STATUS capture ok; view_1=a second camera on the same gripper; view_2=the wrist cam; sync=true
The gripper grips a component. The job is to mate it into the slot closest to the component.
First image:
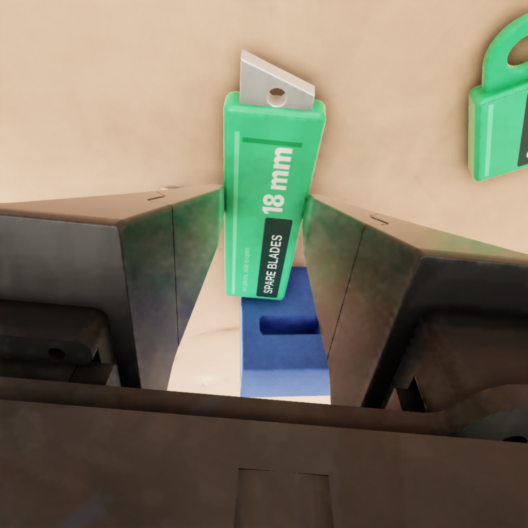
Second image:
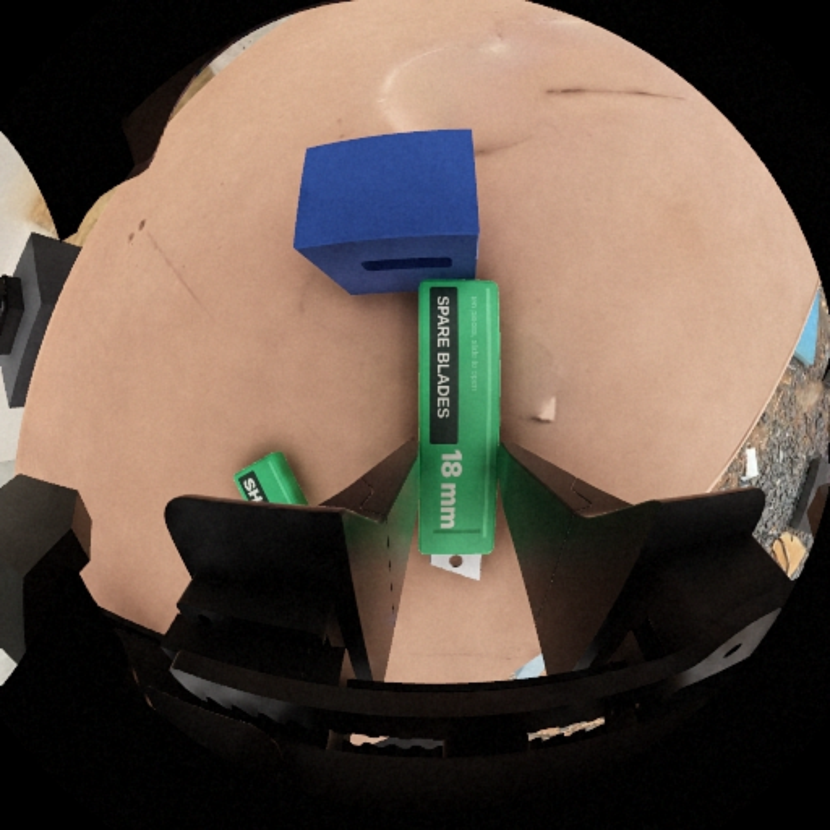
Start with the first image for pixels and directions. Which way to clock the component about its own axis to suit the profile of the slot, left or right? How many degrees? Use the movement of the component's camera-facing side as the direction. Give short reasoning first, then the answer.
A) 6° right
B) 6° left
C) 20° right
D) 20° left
Across its leading end, its midline runs from (225, 289) to (283, 294)
Matched to the slot, that would run from (225, 291) to (283, 291)
So it's rolled about 6° left
Answer: A

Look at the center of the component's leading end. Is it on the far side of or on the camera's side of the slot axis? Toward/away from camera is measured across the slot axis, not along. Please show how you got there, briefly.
The first image: leading end at (254, 291), slot at (291, 324)
The second image: leading end at (458, 281), slot at (406, 263)
Let g be the gap along the axis, d the offset away from the first image's camera, and s the offset to the right in the first image
s ≈ -18.0 mm
In the first image it looks 9.2 mm out along the axis: 0.47 g + 0.88 d + 0.1 s = 9.2
In the second image it looks 5.7 mm out along the axis: 0.93 g + 0.36 d - 0.02 s = 5.7
Solving: g = 1.1 mm, d = 11.9 mm
Answer: far side
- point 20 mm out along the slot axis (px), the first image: (298, 301)
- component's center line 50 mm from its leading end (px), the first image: (263, 215)
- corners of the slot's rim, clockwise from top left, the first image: (259, 315), (320, 315), (323, 334), (259, 334)
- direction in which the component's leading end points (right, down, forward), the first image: [-0.08, 0.57, 0.82]
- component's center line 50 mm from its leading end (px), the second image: (458, 431)
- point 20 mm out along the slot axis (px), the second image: (406, 328)
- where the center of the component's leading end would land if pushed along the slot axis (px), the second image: (458, 278)
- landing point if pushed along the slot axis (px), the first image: (254, 293)

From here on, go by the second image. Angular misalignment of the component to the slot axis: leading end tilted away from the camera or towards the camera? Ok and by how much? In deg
0°
